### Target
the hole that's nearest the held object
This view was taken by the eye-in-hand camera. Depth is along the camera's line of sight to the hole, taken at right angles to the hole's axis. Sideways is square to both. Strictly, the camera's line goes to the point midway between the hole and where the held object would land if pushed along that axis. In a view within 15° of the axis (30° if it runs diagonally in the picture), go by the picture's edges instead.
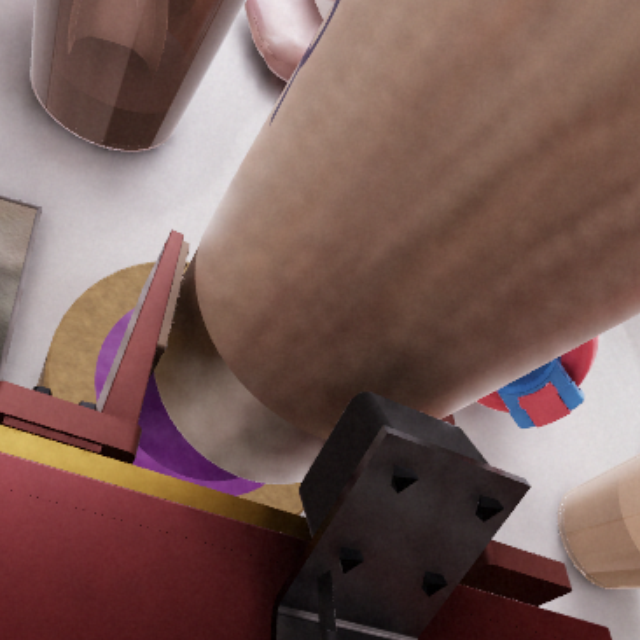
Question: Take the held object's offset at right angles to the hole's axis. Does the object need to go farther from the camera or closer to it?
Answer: Farther from the camera, by 17 mm.
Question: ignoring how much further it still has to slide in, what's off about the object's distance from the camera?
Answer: it's too close
